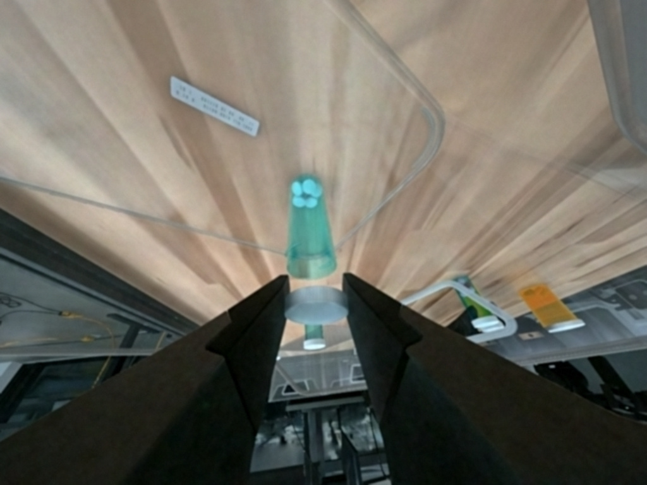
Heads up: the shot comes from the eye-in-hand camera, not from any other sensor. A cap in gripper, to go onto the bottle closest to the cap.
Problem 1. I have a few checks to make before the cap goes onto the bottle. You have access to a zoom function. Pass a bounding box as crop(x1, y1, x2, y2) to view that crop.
crop(260, 230, 360, 330)
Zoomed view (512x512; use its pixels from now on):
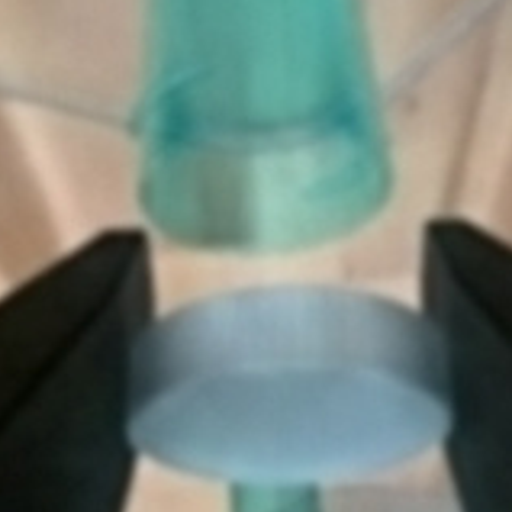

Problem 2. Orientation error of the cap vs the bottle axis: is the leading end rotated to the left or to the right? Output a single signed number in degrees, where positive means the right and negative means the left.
3

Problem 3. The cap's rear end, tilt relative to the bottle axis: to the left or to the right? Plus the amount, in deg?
Left, 3°

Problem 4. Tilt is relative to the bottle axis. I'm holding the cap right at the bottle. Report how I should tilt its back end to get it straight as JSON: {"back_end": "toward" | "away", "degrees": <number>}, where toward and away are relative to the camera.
{"back_end": "away", "degrees": 2}

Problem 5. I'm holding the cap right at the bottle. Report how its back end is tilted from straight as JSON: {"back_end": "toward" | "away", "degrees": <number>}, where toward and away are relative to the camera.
{"back_end": "toward", "degrees": 2}

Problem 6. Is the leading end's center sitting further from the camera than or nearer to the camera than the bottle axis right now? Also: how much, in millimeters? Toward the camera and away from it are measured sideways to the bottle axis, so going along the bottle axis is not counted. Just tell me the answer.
Further, 4.9 mm

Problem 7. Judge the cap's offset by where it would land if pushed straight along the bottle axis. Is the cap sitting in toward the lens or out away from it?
out

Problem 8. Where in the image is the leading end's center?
[289, 356]

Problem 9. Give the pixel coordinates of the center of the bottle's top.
[267, 196]

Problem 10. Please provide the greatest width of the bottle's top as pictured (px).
257 px

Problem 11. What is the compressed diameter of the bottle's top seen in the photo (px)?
135 px

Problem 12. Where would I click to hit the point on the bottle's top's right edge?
[395, 185]

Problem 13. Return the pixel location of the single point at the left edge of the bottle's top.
[138, 207]

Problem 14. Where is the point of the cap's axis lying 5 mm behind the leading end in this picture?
[290, 415]

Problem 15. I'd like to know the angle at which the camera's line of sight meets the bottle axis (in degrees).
59°

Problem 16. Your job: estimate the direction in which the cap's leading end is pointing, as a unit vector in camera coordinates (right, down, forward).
[-0.04, -0.76, 0.65]

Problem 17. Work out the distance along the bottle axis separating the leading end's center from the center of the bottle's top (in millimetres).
12.9 mm

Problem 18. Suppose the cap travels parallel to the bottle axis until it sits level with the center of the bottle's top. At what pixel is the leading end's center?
[278, 222]

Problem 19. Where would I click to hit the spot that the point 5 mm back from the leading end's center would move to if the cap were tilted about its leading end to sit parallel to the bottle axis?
[294, 415]

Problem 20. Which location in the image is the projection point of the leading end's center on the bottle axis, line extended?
[278, 333]
